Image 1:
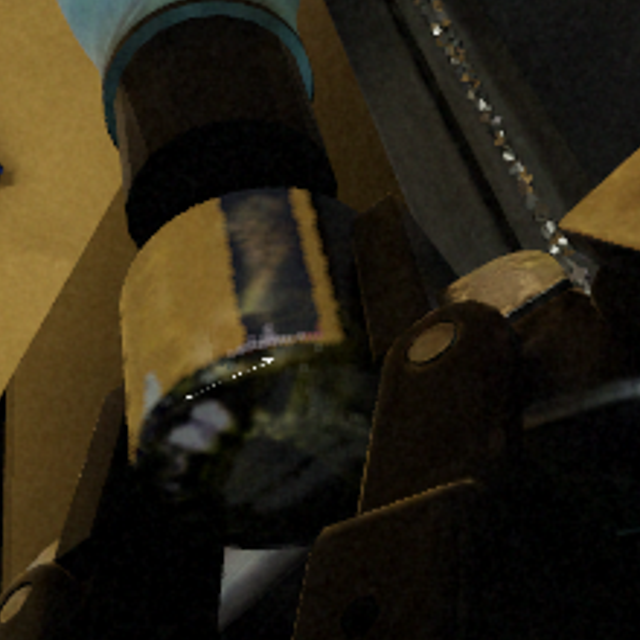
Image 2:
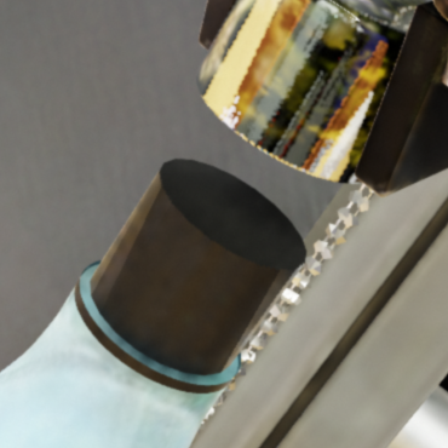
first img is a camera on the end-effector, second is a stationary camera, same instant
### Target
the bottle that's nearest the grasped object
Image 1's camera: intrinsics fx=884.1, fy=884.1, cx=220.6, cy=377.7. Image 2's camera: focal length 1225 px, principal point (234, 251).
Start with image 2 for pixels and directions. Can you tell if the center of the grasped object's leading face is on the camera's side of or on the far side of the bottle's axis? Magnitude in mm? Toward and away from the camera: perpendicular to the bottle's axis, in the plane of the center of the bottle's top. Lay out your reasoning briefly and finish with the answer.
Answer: Image 2: leading end at (287, 123), bottle at (234, 211)
Image 1: leading end at (258, 301), bottle at (232, 209)
Let g be the gap along the axis, d the offset away from image 2's camera, and s the offset to the right in image 2
s ≈ -1.0 mm
In image 2 it looks 19.3 mm out along the axis: 0.92 g + 0.38 d = 19.3
In image 1 it looks 0.7 mm across the axis (right is positive): 0.85 d - 0.53 s = 0.7
Solving: g = 20.9 mm, d = 0.2 mm
=> 0.2 mm to the far side
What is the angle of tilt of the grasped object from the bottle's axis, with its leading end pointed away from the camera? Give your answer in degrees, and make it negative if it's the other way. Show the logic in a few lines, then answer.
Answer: If it were straight, the grasped object would be seen about 72° from end-on
It's seen about 70° from end-on
Its rear end leans 72 - 70 = 2° towards the camera, so its leading end points away from the camera
=> 2
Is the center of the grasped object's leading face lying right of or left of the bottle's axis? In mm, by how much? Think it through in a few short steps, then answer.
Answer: Leading end at (287, 123), bottle at (234, 211)
Gap along the axis ≈ 20.9 mm
Pushed straight on, it lands at (230, 208)
Its miss has a component of 4.9 px left
Scale that way ≈ 5.13 px/mm
Offset = 4.9 / 5.13 = 1.0 mm
=> 1.0 mm left
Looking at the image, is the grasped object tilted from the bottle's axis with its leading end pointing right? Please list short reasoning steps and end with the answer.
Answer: Leading end at (287, 123)
20 mm back along its center line: (340, 33)
If it were straight, that would be at (345, 35)
The difference has a component of 5.9 px left
At about 5.52 px/mm, that's 5.9 / 5.52 = 1.1 mm
Its rear end leans asin(1.1 / 20) = 3° that way, so its leading end points right
=> Yes
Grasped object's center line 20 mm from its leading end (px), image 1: (280, 407)
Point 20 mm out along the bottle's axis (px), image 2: (289, 130)
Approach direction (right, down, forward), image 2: [-0.51, 0.76, 0.41]
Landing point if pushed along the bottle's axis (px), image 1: (236, 205)
